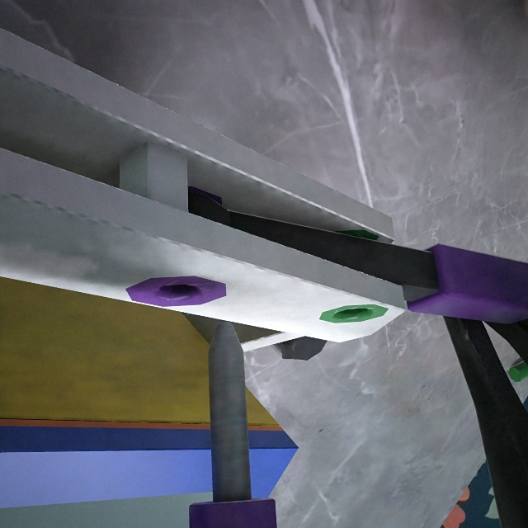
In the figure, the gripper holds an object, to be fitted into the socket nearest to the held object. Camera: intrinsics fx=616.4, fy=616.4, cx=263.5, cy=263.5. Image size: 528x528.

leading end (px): [224, 323]
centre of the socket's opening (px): [177, 292]
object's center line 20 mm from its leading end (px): [229, 445]
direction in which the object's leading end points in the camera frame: [-0.06, -0.94, 0.33]
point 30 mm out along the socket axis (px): [181, 472]
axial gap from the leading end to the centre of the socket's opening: 0.7 cm
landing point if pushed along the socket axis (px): [222, 286]
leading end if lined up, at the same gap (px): [178, 328]
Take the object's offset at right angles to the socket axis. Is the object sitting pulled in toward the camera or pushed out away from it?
Pulled in toward the camera, 2 mm.
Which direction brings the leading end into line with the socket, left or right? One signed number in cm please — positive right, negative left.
-0.8
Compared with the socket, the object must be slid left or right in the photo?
Left
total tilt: 1°
